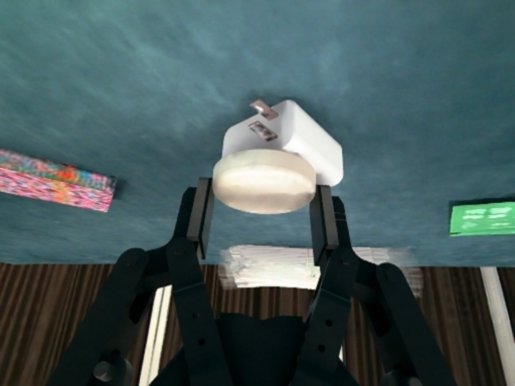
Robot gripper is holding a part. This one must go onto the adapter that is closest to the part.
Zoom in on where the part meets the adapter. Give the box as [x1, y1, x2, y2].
[110, 60, 370, 320]
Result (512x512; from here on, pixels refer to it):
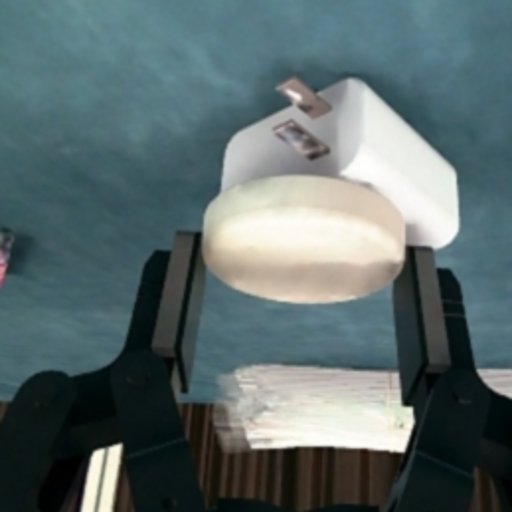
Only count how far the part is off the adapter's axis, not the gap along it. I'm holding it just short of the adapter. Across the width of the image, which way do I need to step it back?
To the right.
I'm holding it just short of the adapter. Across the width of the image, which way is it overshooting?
To the left.
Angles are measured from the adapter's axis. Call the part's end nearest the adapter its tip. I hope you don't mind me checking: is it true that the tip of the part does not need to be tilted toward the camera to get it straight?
No
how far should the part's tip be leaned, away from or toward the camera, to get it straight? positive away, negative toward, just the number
-2°
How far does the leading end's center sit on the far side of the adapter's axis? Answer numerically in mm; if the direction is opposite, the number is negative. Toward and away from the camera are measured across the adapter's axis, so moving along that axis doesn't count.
-6.1
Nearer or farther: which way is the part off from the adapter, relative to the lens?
Nearer
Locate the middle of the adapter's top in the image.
(340, 233)
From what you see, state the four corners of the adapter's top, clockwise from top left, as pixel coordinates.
(222, 219), (351, 170), (452, 246), (332, 276)
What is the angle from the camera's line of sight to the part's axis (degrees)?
62
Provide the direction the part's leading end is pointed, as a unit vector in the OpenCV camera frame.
[0.05, -0.90, 0.42]
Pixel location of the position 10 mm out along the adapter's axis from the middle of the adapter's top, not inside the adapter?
(339, 265)
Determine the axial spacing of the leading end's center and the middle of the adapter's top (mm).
2.1
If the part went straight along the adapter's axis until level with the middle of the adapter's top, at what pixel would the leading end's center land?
(304, 222)
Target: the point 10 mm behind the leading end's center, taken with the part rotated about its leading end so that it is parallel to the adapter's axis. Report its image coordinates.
(302, 262)
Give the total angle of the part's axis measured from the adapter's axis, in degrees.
2
